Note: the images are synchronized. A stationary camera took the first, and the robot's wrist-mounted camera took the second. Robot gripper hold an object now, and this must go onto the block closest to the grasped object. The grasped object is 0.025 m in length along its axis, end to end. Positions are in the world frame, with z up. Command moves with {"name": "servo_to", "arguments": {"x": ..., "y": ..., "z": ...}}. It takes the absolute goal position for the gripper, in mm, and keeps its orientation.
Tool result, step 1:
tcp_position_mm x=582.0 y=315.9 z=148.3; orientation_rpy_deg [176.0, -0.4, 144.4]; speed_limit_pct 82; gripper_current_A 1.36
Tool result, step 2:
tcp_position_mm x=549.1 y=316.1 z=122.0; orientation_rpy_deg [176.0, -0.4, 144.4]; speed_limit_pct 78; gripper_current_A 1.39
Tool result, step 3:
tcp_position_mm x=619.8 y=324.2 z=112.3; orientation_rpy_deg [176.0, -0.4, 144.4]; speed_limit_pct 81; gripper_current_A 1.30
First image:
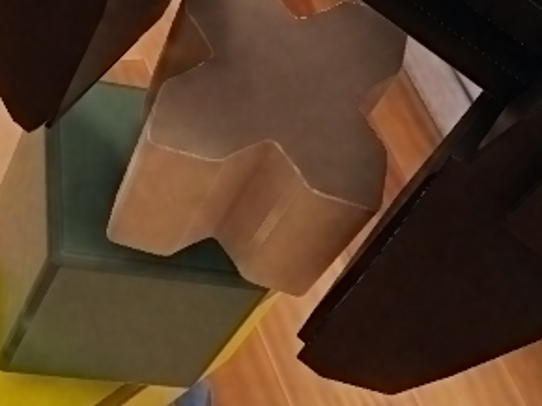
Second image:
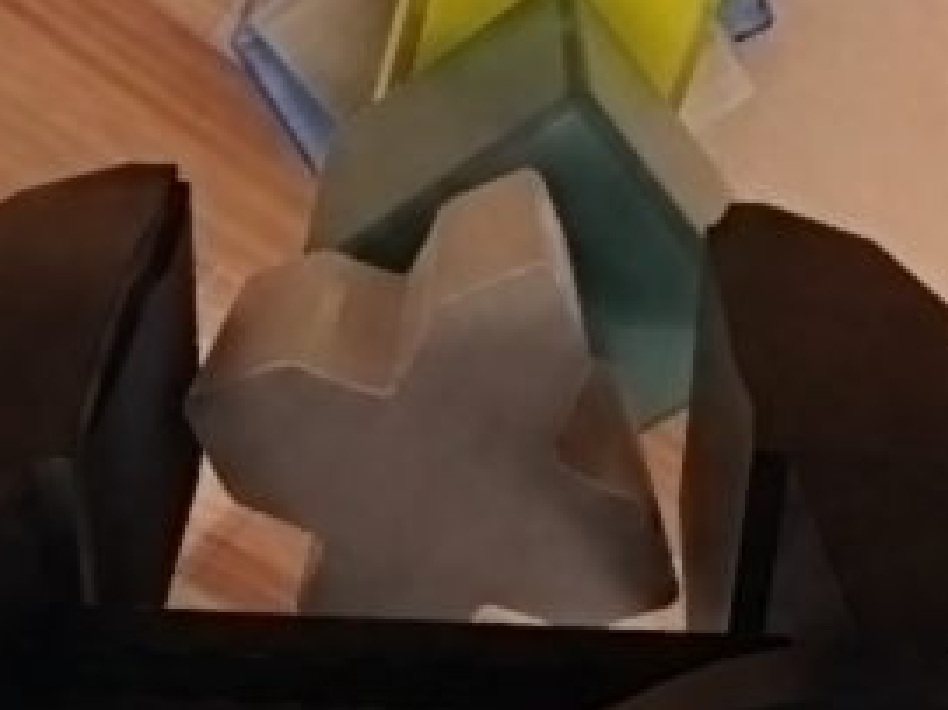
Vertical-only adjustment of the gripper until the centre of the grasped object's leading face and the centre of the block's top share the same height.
{"name": "servo_to", "arguments": {"x": 619.8, "y": 324.2, "z": 106.1}}
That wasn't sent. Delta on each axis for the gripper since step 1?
x=37.8 y=8.3 z=-36.0
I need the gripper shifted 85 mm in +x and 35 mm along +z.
{"name": "servo_to", "arguments": {"x": 704.8, "y": 324.2, "z": 147.3}}
